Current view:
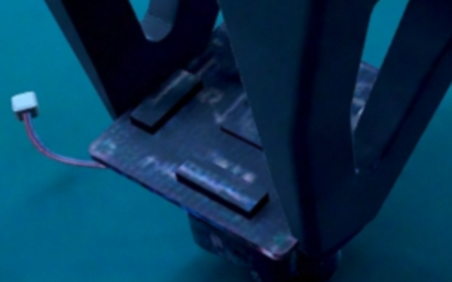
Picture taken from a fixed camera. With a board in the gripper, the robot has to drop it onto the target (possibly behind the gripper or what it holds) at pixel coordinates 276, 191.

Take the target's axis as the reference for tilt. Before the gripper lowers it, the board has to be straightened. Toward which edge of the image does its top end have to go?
Left
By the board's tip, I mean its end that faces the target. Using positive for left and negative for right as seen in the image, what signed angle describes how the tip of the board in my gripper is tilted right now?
2°
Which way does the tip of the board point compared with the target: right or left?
Left
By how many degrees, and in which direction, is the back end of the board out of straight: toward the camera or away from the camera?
13°, toward the camera
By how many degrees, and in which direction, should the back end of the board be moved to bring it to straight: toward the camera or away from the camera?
13°, away from the camera
